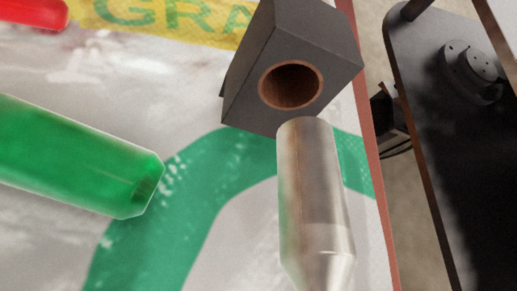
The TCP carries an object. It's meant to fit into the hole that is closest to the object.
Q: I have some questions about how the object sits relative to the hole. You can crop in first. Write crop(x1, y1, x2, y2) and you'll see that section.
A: crop(130, 11, 410, 291)
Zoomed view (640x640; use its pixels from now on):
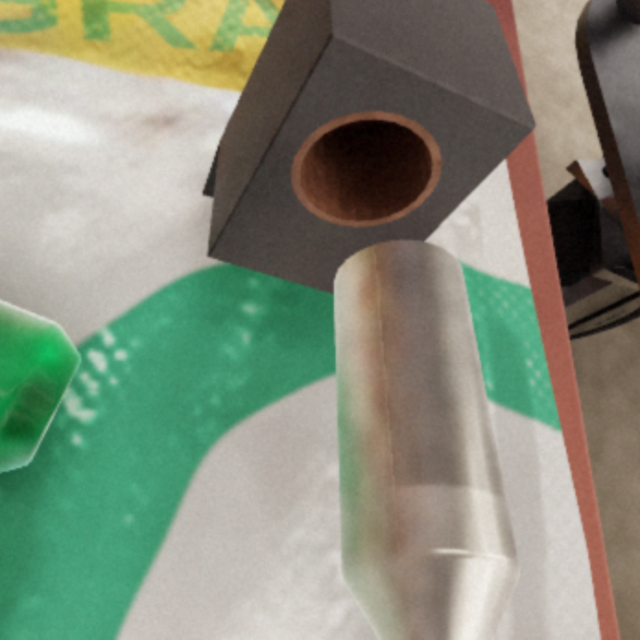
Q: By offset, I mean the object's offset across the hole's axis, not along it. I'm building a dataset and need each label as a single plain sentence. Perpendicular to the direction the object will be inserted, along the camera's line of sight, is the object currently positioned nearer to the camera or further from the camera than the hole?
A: It is positioned nearer to the camera.
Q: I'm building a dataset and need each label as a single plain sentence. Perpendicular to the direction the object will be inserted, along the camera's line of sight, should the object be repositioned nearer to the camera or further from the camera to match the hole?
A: It should be repositioned further from the camera.
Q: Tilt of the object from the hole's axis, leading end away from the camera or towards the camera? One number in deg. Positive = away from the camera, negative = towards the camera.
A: 1
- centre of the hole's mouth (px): (365, 174)
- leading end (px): (397, 281)
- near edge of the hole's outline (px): (358, 120)
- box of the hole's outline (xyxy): [299, 119, 432, 221]
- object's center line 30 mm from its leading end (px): (423, 511)
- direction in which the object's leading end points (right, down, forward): [0.01, -0.80, 0.60]
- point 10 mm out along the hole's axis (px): (370, 222)
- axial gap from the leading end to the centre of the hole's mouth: 22 mm
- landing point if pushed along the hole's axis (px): (383, 168)
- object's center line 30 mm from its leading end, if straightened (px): (425, 513)
